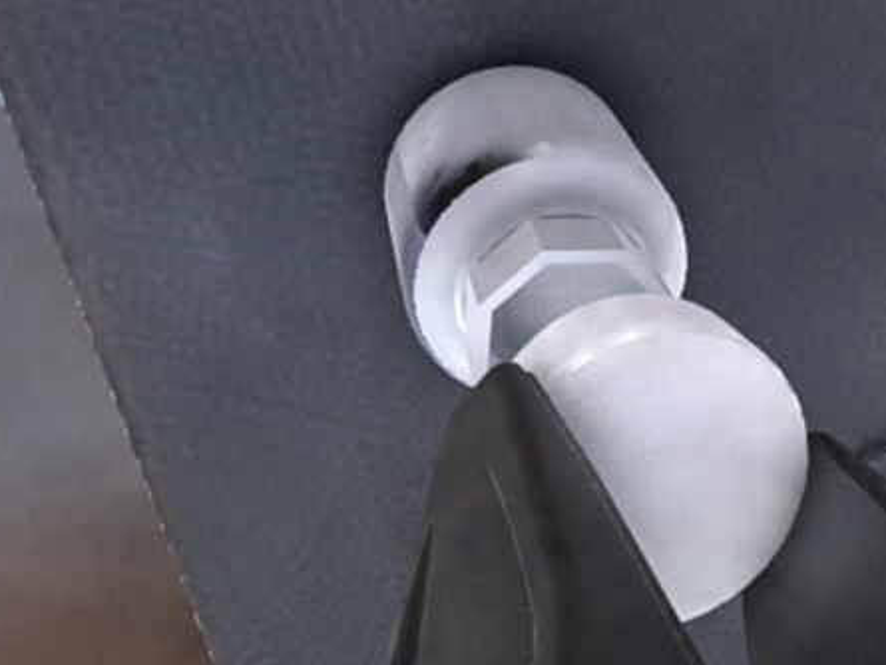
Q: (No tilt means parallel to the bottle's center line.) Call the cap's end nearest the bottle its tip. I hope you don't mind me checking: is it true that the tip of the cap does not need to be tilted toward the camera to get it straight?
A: No
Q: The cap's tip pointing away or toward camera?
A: away
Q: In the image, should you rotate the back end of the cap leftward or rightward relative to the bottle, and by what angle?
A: Leftward, 7°
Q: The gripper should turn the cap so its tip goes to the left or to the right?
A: So the tip goes to the right.
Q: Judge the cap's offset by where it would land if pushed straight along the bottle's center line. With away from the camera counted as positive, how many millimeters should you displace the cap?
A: 0.8 mm
